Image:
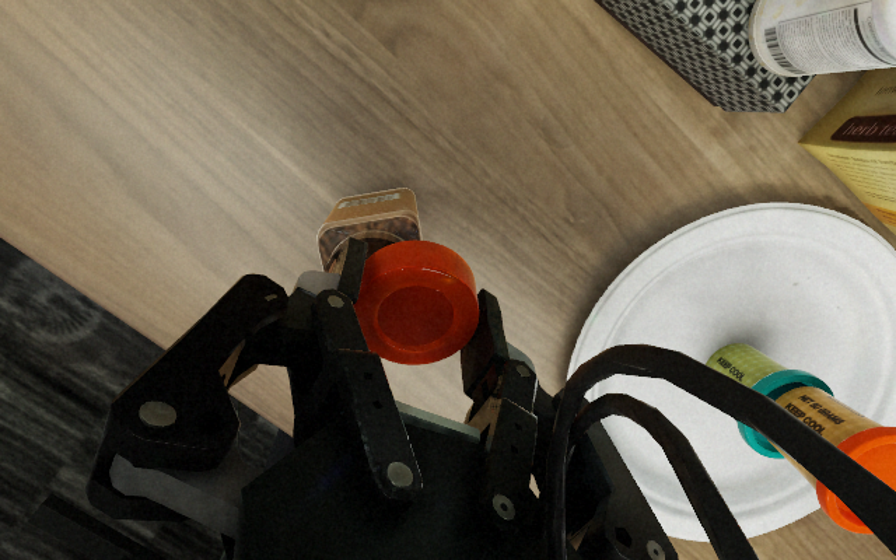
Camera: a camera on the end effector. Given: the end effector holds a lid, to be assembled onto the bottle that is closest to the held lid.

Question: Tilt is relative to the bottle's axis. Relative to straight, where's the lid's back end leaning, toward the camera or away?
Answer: It's leaning away from the camera.
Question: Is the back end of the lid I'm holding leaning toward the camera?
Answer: No.
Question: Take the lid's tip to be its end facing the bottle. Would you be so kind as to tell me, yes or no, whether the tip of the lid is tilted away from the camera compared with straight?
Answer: No
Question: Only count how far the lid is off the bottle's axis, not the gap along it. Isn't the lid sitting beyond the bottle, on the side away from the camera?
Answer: No
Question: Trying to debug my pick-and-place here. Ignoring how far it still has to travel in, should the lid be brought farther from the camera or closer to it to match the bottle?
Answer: Farther
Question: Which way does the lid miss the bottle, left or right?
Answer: right
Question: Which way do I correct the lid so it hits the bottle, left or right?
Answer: left
